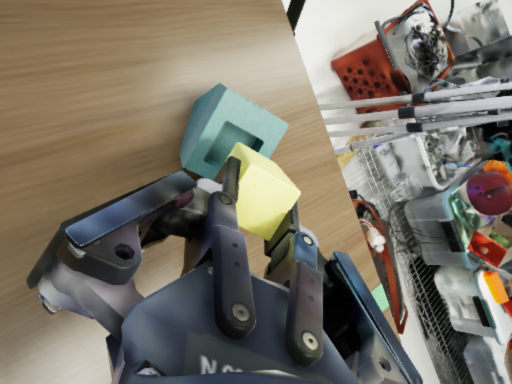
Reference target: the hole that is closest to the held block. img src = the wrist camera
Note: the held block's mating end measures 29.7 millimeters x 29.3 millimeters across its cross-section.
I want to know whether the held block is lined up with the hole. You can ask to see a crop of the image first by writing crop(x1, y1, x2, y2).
crop(150, 70, 330, 250)
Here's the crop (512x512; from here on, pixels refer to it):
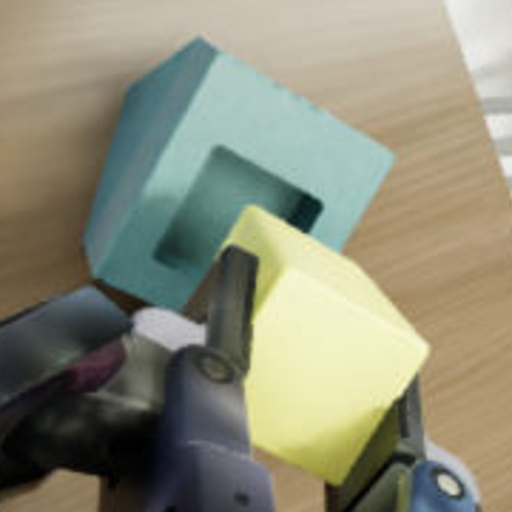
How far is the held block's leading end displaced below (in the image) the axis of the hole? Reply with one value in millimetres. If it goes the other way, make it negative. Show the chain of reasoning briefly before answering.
Leading end at x=271, y=293, hole at x=239, y=230
Gap along the axis ≈ 25.2 mm
Pushed straight in, it lands at x=247, y=259
Its miss has a component of 28.7 px toward the bottom of the picture
Scale that way ≈ 4.06 px/mm
Offset = 28.7 / 4.06 = 7.1 mm
=> 7.1
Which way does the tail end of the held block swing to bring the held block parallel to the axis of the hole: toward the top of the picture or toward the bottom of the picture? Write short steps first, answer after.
Leading end at x=271, y=293
50 mm back along its center line: x=305, y=364
If it were straight, that would be at x=333, y=384
The difference has a component of 21.4 px toward the top of the picture
At about 5.2 px/mm, that's 21.4 / 5.2 = 4.1 mm
Its tail end leans asin(4.1 / 50) = 5° that way, so its leading end points toward the bottom of the picture
=> down
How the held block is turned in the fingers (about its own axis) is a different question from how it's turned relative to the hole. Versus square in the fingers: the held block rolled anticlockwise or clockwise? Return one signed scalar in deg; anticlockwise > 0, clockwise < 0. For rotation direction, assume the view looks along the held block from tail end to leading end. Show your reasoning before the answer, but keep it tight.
Across its leading end, its midline runs from x=236, y=349 to x=306, y=235
Square in the fingers, that would run from x=237, y=350 to x=305, y=234
So it's rolled about 1° clockwise
=> -1
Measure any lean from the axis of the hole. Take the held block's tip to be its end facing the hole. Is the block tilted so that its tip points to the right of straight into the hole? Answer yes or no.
yes
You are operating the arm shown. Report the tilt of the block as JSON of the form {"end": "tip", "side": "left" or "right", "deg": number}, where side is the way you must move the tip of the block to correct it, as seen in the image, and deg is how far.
{"end": "tip", "side": "left", "deg": 6}
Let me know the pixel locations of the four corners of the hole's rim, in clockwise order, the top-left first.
x=215, y=141, x=326, y=203, x=261, y=313, x=150, y=259
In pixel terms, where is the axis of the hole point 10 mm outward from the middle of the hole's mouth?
x=248, y=242
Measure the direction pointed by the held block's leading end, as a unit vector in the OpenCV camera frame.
[-0.15, -0.30, 0.94]
